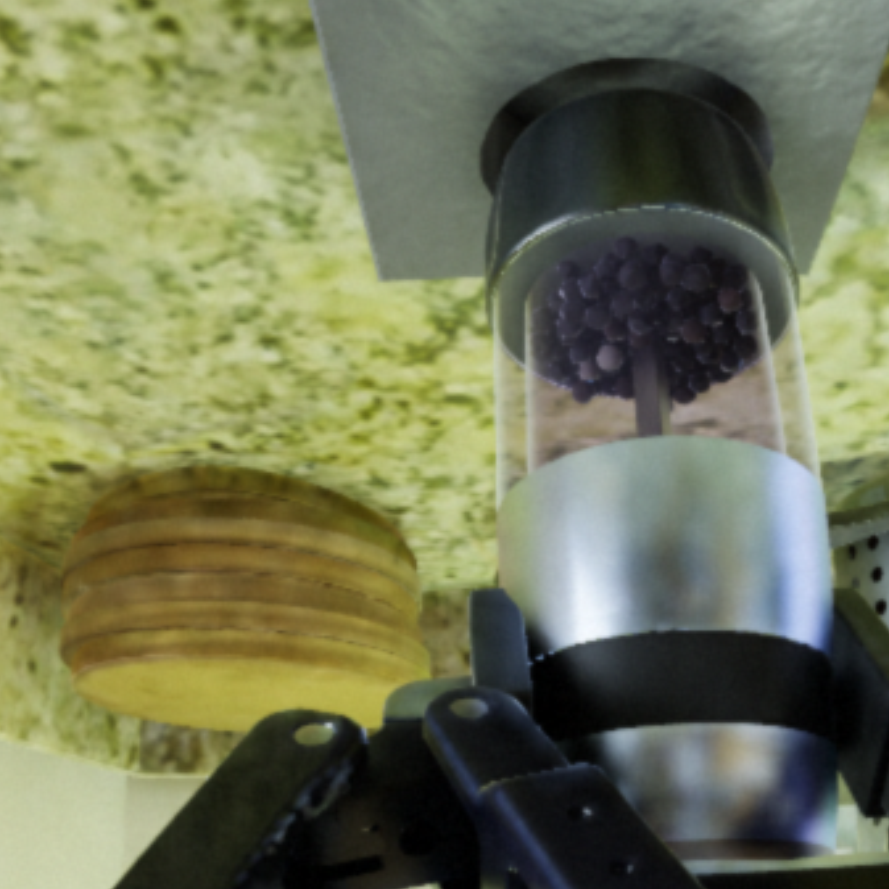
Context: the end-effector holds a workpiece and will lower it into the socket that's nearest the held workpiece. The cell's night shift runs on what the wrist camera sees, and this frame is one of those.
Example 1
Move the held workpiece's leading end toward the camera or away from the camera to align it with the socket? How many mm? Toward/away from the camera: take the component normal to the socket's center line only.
Toward, 2.6 mm
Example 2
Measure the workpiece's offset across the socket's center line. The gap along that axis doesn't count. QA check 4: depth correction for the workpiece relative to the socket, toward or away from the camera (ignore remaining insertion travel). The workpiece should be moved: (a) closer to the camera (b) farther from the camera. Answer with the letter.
a
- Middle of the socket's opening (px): x=627, y=162
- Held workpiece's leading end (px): x=630, y=180
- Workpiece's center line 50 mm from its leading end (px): x=649, y=373
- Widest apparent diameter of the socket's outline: 295 px
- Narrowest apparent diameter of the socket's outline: 188 px
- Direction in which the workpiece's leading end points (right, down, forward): [0.00, -0.92, 0.39]
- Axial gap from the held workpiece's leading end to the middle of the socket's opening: 3.1 mm
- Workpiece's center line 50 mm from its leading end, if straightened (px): x=649, y=387
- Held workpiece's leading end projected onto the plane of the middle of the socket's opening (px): x=629, y=170
